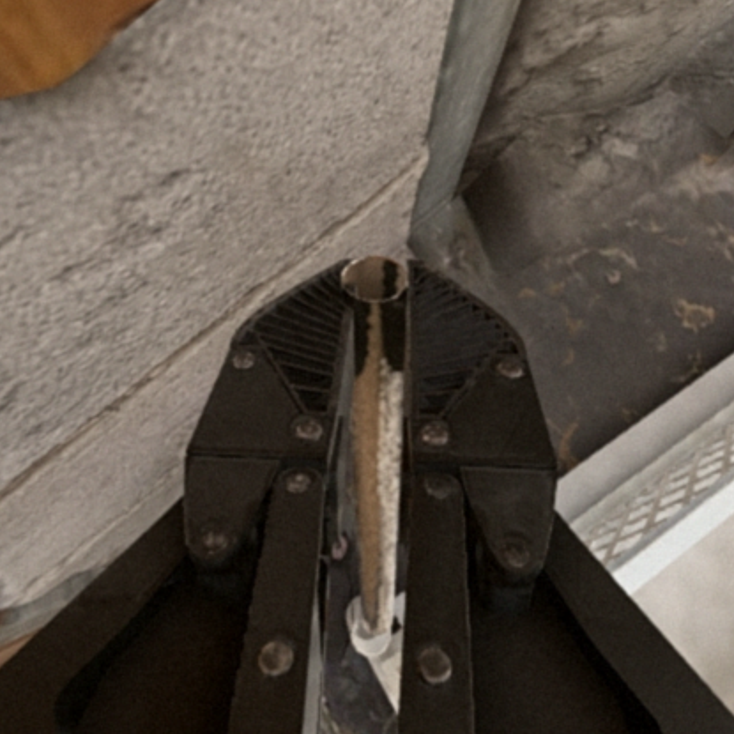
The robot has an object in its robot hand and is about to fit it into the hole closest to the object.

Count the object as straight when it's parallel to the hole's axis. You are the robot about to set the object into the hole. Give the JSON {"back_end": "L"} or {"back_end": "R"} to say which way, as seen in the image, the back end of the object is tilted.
{"back_end": "L"}
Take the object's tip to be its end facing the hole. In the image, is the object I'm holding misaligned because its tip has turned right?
Yes
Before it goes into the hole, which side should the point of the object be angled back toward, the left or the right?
It should be angled back toward the left.
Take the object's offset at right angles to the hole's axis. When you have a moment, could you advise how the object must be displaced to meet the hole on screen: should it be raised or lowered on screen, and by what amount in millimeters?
Lowered, 9 mm
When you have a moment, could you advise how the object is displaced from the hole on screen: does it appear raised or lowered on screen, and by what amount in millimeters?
Raised, 9 mm
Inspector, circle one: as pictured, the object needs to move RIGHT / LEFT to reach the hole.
Left
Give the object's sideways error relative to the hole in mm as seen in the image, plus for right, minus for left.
+2 mm
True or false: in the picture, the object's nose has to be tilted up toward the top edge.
True
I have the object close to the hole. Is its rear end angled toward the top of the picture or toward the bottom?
Top
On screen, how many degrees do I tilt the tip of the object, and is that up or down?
26°, up
